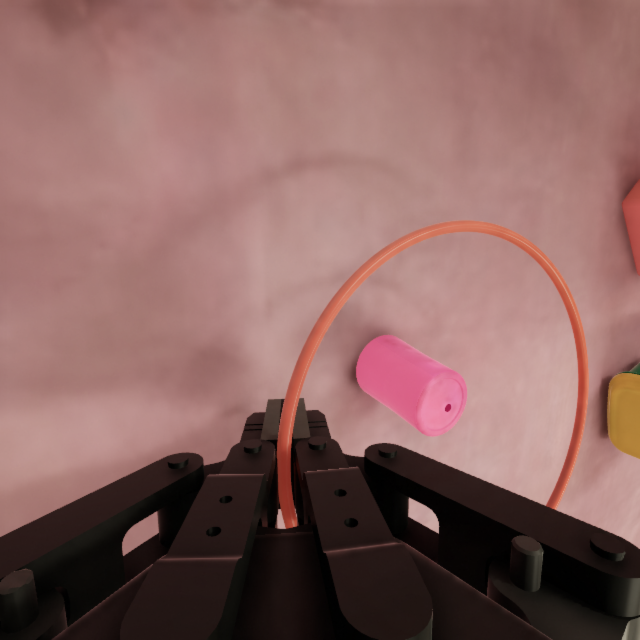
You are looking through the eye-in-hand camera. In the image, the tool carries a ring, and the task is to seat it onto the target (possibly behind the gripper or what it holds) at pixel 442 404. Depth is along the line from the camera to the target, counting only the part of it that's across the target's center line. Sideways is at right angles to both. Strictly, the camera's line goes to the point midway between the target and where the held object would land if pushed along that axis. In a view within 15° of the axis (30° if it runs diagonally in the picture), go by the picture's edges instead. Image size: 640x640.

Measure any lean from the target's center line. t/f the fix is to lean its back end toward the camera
false
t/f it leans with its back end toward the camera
true
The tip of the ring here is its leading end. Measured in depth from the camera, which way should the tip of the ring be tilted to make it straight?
Toward the camera
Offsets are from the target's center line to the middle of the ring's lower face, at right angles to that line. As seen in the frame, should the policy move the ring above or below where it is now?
Above
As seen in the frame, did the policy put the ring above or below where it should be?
Below
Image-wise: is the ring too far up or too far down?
Too far down
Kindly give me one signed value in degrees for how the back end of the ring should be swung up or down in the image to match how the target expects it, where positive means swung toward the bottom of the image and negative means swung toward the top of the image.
+6°
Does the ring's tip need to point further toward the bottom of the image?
No
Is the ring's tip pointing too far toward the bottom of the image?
Yes
